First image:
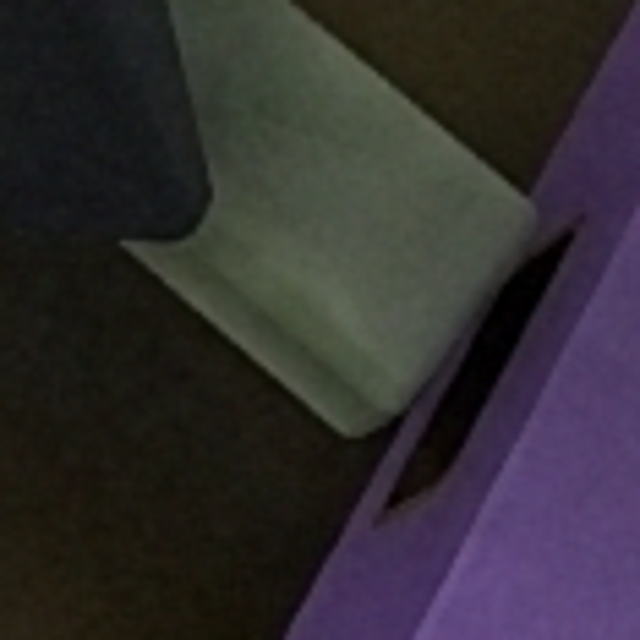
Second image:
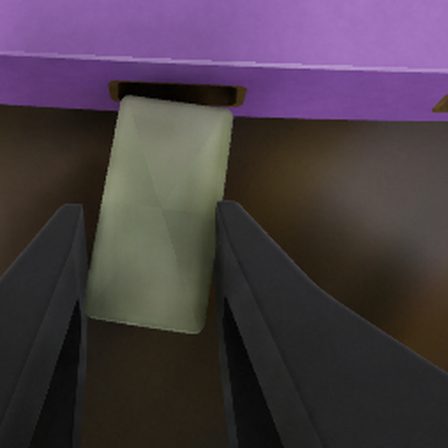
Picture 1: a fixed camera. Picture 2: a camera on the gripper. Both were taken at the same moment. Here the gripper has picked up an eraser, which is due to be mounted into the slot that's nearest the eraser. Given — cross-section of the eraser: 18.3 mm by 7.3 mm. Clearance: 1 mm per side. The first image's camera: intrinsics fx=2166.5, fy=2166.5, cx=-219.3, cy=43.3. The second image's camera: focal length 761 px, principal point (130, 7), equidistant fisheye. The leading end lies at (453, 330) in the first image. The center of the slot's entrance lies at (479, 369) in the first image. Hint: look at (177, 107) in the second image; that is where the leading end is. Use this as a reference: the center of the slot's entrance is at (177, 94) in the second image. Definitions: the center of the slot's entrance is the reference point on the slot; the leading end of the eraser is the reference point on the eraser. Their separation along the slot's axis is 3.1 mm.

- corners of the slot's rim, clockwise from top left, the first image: (509, 273), (581, 223), (444, 479), (376, 517)
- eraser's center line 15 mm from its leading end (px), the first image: (262, 169)
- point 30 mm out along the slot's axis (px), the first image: (80, 90)
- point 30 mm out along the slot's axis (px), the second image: (168, 271)
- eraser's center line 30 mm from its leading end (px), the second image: (148, 287)
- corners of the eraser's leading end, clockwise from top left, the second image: (121, 91), (234, 106), (231, 122), (123, 107)
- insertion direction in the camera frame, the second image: [0.06, -0.89, 0.45]
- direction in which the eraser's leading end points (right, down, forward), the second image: [0.17, -0.87, 0.46]
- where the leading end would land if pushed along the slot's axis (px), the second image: (178, 89)
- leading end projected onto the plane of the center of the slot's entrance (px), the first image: (495, 360)
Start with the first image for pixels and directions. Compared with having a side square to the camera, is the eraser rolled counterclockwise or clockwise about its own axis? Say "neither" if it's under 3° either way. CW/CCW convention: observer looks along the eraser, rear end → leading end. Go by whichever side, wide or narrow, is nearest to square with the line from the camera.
counterclockwise
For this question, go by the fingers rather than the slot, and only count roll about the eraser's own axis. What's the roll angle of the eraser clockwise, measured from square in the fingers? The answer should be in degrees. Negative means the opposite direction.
-0.7
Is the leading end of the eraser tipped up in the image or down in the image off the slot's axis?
down
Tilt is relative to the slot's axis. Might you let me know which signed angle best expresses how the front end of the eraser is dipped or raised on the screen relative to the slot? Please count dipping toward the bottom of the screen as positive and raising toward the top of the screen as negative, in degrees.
+5.5°
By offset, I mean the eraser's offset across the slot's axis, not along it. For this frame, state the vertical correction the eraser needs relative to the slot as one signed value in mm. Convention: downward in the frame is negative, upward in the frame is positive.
-1.1 mm
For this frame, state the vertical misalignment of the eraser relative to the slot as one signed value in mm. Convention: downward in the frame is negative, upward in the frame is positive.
+1.1 mm
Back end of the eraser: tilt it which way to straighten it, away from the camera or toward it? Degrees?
Toward the camera, 2.3°
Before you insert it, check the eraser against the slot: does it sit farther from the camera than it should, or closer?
Closer
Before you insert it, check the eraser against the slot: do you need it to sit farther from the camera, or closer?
Farther
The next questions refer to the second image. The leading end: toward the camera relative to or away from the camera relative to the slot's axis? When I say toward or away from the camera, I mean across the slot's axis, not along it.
toward
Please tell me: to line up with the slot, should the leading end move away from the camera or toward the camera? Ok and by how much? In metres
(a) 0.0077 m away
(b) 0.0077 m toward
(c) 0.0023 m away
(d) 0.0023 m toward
c
